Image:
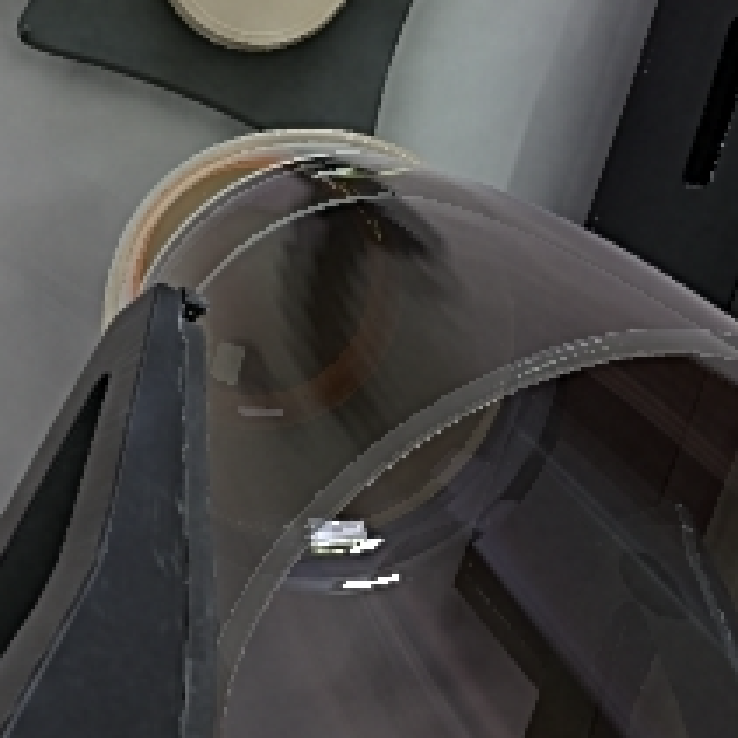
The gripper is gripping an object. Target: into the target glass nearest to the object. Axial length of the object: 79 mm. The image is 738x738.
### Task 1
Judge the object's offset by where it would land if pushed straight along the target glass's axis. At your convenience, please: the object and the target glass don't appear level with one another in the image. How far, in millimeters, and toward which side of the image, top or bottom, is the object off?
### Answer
Toward the top, 2.7 mm
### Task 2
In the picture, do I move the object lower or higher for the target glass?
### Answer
Move it lower in the picture.
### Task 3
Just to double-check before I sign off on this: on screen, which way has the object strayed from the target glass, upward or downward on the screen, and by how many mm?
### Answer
Upward, 2.7 mm
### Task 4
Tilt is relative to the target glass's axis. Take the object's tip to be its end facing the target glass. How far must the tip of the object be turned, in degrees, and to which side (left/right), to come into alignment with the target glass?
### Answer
6 degrees, right
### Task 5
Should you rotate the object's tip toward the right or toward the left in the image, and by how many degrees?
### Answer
Toward the right, 6°
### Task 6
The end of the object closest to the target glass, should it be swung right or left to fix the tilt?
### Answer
It should be swung right.
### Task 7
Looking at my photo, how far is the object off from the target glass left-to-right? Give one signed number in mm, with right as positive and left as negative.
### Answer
-1.9 mm
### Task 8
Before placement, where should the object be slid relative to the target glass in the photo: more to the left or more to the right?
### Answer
It should be slid more to the right.
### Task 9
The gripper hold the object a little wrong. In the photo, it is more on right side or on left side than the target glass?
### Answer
Left side
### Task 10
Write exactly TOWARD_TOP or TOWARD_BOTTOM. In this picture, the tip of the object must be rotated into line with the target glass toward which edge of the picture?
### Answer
TOWARD_BOTTOM
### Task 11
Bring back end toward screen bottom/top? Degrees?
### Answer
Toward screen top, 13°
